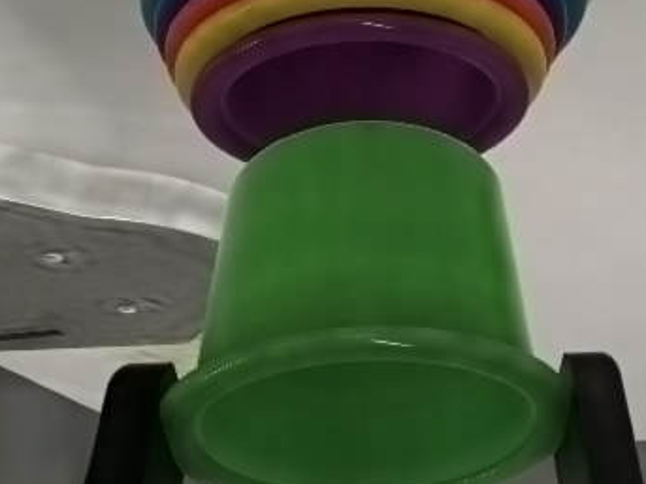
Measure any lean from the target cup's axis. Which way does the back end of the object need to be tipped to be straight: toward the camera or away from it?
The back end needs to be tipped away from the camera.
